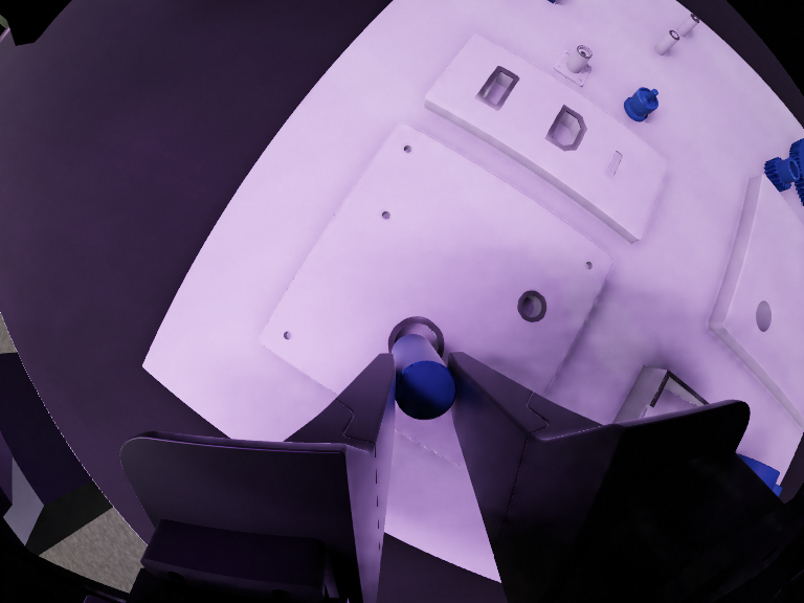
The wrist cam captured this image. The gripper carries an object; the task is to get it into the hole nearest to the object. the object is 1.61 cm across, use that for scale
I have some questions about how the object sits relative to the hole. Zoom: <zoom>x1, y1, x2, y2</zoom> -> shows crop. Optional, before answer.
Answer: <zoom>350, 310, 460, 420</zoom>
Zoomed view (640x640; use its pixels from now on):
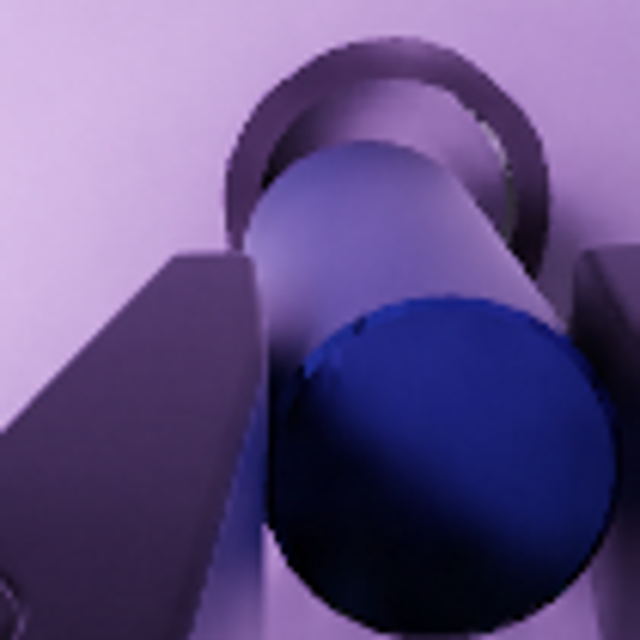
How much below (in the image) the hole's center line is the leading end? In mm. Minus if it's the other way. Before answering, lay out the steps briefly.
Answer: Leading end at (365, 261), hole at (388, 208)
Gap along the axis ≈ 2.4 mm
Pushed straight in, it lands at (364, 257)
Its miss has a component of 49.3 px toward the bottom of the picture
Scale that way ≈ 15.02 px/mm
Offset = 49.3 / 15.02 = 3.3 mm
Answer: 3.3
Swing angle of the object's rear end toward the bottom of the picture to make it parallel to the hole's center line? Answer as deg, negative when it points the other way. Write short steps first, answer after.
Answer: Leading end at (365, 261)
30 mm back along its center line: (406, 370)
If it were straight, that would be at (386, 318)
The difference has a component of 53.1 px toward the bottom of the picture
At about 18.99 px/mm, that's 53.1 / 18.99 = 2.8 mm
Its rear end leans asin(2.8 / 30) = 5° that way, so its leading end points toward the top of the picture
Answer: -5
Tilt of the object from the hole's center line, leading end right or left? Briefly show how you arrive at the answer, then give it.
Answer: Leading end at (365, 261)
30 mm back along its center line: (406, 370)
If it were straight, that would be at (386, 318)
The difference has a component of 20.7 px right
At about 19.23 px/mm, that's 20.7 / 19.23 = 1.1 mm
Its rear end leans asin(1.1 / 30) = 2° that way, so its leading end points left
Answer: left
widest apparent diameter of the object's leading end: 246 px
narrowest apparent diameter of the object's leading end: 239 px
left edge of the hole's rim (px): (257, 208)
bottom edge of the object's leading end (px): (364, 380)
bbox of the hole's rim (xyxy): [258, 79, 515, 335]
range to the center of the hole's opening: 14.9 cm
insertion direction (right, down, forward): [-0.01, 0.04, 1.00]
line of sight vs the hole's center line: 5°
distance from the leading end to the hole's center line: 3.6 mm
